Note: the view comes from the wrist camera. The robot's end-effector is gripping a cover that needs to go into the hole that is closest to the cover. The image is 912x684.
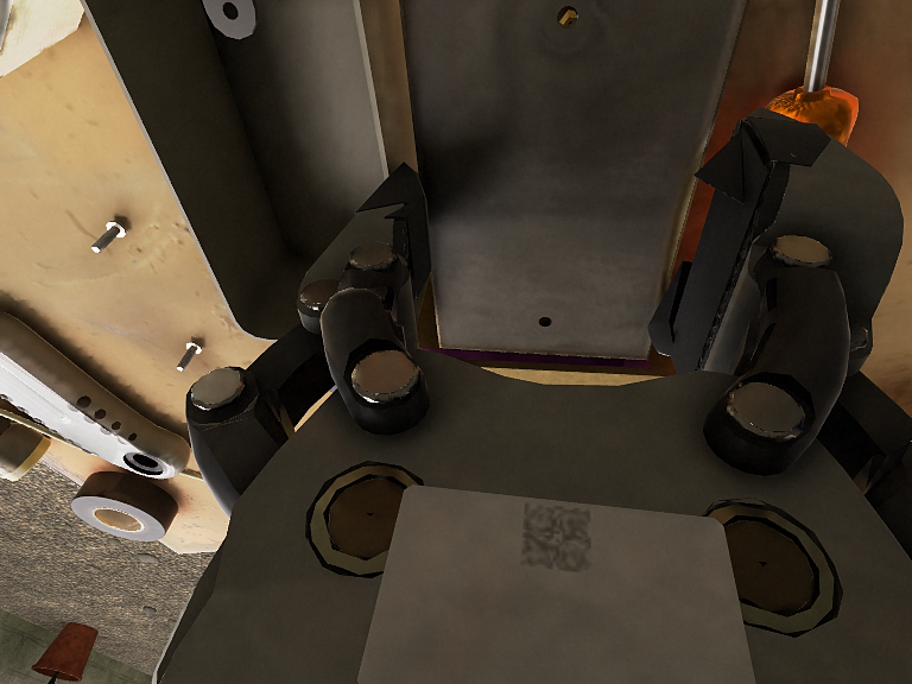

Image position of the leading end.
(541, 352)
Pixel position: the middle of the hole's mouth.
(516, 357)
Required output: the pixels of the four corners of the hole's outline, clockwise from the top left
(414, 348), (624, 358), (625, 366), (412, 356)
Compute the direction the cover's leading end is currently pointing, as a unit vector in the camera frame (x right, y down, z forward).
[0.05, 0.70, 0.71]
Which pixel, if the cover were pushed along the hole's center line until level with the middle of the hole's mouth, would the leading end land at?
(541, 355)
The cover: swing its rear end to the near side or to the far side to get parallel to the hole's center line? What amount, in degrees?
0.6° to the far side
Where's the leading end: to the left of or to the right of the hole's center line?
Right
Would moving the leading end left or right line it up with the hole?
Left
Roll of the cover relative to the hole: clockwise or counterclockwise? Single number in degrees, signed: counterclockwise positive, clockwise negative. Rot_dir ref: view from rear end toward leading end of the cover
-0.4
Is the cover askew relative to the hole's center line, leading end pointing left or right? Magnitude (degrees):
0.8° left
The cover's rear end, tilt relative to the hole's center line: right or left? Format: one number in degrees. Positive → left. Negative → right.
-0.8
